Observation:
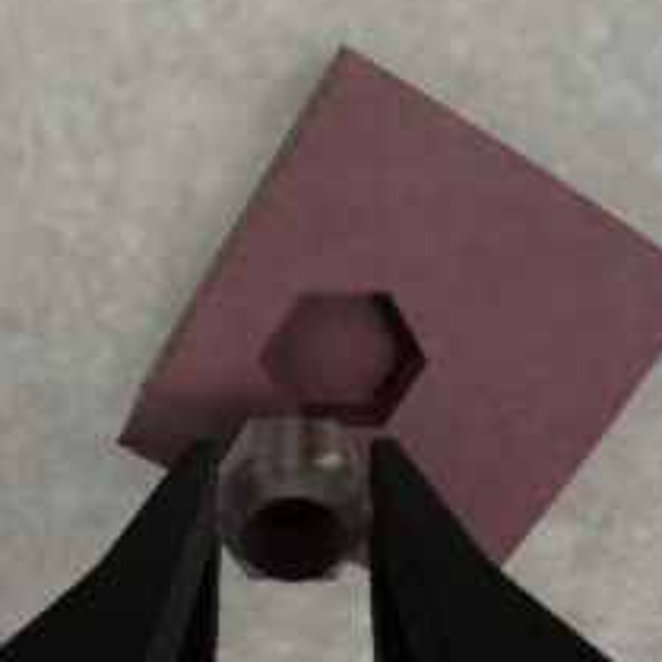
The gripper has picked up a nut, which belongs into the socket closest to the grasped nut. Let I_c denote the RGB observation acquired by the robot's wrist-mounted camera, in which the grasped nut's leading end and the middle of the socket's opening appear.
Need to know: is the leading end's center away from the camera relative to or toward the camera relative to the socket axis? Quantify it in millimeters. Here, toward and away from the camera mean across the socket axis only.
Away, 7 mm
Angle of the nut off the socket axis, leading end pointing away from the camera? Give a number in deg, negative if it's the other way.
-1
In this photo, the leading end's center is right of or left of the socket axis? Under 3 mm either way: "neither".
Left
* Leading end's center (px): [292, 476]
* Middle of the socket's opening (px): [343, 361]
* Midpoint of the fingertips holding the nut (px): [293, 473]
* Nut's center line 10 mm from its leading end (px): [292, 516]
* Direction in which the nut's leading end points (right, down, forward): [-0.01, -0.25, 0.97]
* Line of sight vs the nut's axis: 31°
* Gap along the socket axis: 24 mm
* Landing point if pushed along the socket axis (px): [293, 404]
